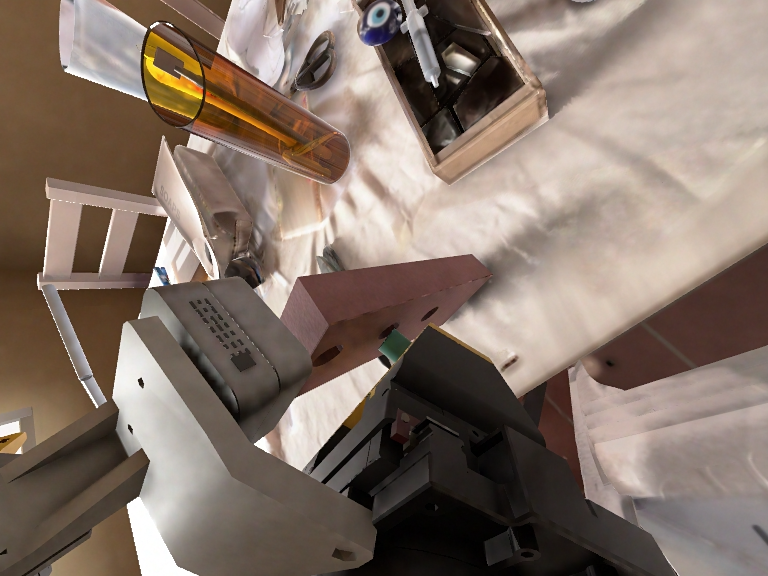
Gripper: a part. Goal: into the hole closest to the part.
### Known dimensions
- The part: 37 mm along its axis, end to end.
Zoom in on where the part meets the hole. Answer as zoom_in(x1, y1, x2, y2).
zoom_in(320, 290, 420, 390)
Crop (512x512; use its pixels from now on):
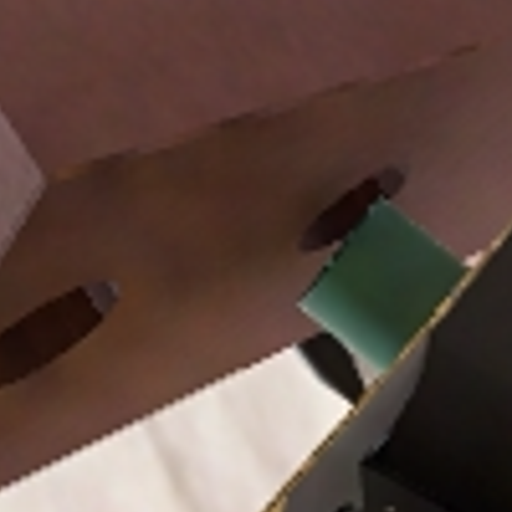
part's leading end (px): (338, 248)
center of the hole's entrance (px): (355, 208)
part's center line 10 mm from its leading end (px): (409, 306)
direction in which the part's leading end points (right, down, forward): [-0.78, -0.61, 0.11]
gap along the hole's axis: 5.6 mm
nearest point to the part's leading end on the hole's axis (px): (383, 245)
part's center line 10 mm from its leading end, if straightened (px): (392, 321)
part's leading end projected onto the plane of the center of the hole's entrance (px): (309, 208)
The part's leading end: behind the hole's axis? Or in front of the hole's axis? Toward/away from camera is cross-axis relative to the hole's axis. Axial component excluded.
in front
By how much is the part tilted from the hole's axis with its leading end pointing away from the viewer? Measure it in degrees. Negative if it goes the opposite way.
-14
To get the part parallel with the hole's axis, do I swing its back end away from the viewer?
no
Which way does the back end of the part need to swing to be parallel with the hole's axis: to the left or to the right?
left
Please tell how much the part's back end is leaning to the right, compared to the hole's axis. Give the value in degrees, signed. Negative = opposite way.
14
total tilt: 20 degrees
